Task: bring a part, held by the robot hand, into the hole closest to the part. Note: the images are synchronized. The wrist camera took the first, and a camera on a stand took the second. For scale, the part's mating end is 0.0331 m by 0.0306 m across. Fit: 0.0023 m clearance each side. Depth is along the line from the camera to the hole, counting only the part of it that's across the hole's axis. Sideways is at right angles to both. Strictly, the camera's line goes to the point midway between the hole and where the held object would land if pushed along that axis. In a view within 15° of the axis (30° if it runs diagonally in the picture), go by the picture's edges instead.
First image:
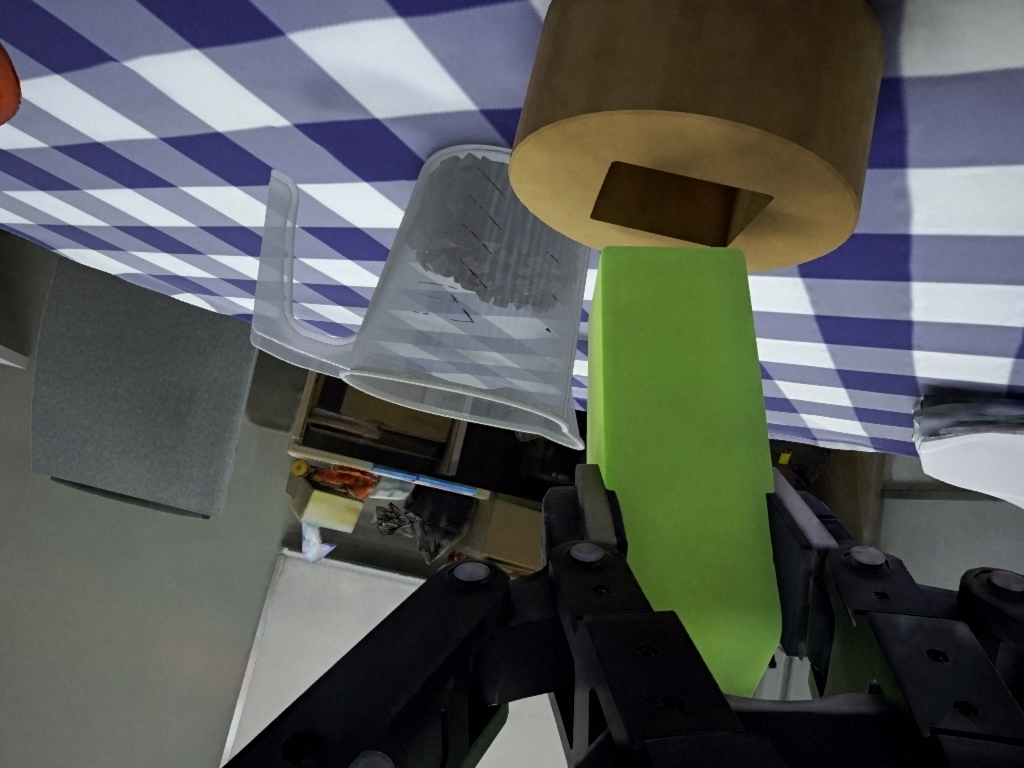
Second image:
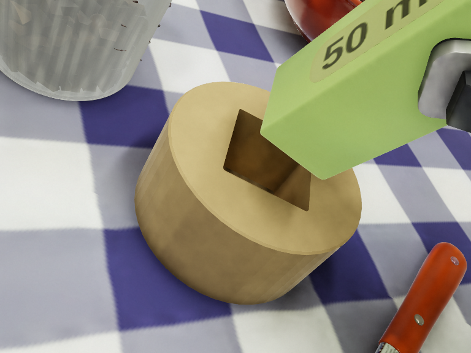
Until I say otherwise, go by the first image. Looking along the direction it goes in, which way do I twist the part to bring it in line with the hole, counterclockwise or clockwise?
Twist it 3° clockwise.
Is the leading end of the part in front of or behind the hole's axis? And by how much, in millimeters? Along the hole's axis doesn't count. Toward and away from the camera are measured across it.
0.5 mm behind
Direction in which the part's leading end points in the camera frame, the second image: [-0.61, 0.33, 0.72]
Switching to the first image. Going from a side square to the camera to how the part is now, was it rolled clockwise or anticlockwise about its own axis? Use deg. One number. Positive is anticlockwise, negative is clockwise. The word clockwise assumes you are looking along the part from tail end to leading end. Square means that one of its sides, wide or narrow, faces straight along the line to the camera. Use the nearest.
-12
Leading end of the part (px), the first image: [661, 277]
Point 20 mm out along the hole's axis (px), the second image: [299, 122]
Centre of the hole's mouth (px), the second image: [272, 157]
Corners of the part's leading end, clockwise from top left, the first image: [603, 240], [741, 243], [710, 310], [590, 307]
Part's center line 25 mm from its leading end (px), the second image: [350, 94]
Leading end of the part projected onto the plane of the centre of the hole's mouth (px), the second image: [271, 157]
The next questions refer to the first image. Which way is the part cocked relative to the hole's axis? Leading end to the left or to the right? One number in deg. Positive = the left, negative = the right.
13
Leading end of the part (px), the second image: [295, 126]
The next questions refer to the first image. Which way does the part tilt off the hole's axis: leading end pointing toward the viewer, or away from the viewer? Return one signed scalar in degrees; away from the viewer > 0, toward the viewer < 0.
13
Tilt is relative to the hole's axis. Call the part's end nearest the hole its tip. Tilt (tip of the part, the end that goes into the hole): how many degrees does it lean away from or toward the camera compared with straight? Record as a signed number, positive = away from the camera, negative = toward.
13°
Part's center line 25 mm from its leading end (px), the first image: [667, 371]
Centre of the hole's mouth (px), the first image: [674, 208]
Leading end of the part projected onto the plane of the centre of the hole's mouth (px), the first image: [675, 209]
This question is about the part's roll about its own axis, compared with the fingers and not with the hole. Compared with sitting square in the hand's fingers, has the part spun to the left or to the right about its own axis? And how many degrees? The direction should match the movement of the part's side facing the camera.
0°
